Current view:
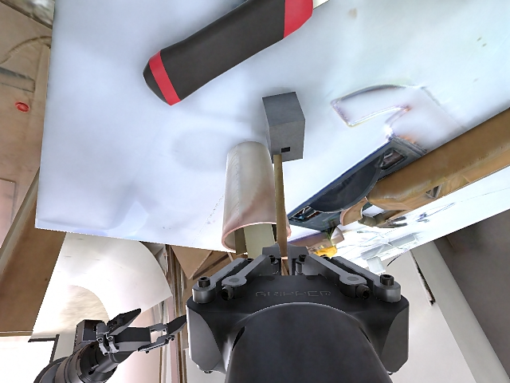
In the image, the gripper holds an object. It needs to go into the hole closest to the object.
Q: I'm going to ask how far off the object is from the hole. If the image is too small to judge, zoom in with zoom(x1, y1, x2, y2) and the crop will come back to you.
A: zoom(230, 120, 330, 220)
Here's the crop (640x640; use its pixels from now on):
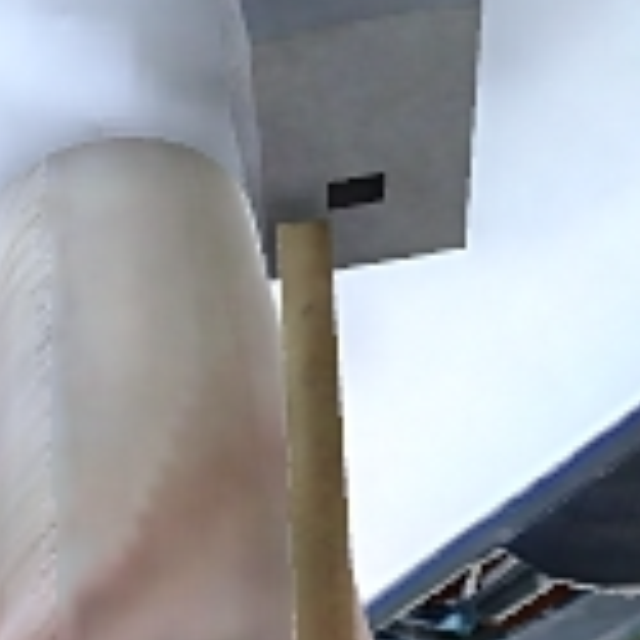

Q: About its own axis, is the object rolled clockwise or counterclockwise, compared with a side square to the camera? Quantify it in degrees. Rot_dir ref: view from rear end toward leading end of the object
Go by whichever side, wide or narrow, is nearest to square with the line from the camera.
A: Can't tell exactly from this view: somewhere between 16° clockwise and 19° counterclockwise. I'd look again from closer, or from another side.

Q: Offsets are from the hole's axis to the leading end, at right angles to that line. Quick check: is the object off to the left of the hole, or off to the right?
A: It's off to the left.

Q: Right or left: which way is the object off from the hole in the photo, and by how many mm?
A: Left, 10.1 mm

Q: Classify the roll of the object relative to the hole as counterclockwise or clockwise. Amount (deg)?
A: Hard to tell from this view: somewhere between 16° clockwise and 18° counterclockwise. A closer look or another angle would help.

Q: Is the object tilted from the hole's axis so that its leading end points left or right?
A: Right

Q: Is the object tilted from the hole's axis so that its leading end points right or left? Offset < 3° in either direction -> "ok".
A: Right

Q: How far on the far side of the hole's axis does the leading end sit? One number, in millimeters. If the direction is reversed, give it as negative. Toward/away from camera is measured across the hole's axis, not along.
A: 0.7
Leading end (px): [303, 233]
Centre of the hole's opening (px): [356, 191]
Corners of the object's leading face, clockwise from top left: [277, 222], [329, 219], [329, 243], [278, 246]
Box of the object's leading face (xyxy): [277, 219, 329, 246]
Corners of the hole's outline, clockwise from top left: [326, 182], [385, 172], [385, 200], [327, 210]
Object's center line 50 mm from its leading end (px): [317, 484]
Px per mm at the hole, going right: 6.1
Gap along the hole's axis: 5.1 mm
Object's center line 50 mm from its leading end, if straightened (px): [364, 479]
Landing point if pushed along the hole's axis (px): [298, 210]
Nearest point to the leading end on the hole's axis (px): [362, 214]
